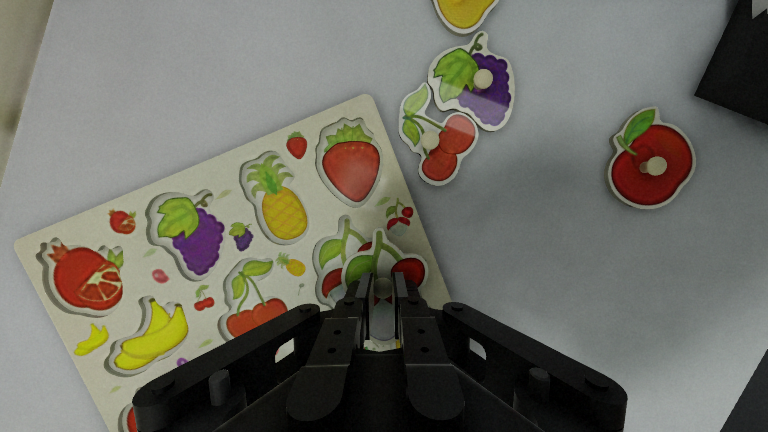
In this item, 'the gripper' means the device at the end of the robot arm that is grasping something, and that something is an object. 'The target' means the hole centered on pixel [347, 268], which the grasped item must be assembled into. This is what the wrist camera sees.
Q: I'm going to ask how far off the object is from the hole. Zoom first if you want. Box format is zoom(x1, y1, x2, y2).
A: zoom(260, 140, 480, 360)
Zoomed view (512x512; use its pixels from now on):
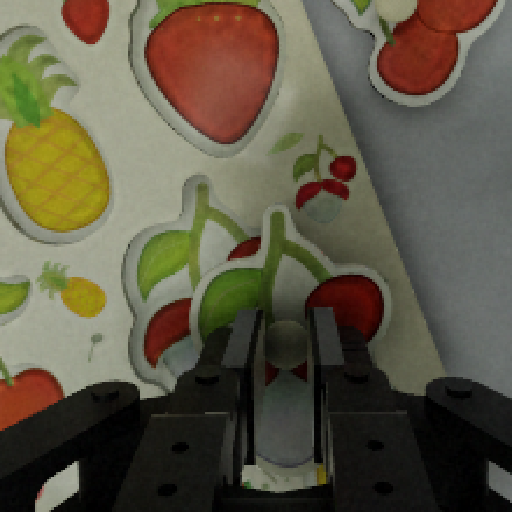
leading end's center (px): x=281, y=340
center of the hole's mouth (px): x=204, y=298
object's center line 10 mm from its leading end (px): x=280, y=354
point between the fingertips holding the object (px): x=285, y=354
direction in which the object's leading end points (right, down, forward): [0.01, -0.07, 1.00]
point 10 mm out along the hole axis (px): x=199, y=308
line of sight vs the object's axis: 20°
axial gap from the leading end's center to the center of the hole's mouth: 21.8 mm
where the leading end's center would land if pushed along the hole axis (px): x=283, y=316
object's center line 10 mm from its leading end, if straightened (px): x=280, y=354
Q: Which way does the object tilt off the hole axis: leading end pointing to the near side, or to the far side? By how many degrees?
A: 0°
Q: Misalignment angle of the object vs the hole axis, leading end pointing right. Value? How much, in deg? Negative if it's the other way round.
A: 0
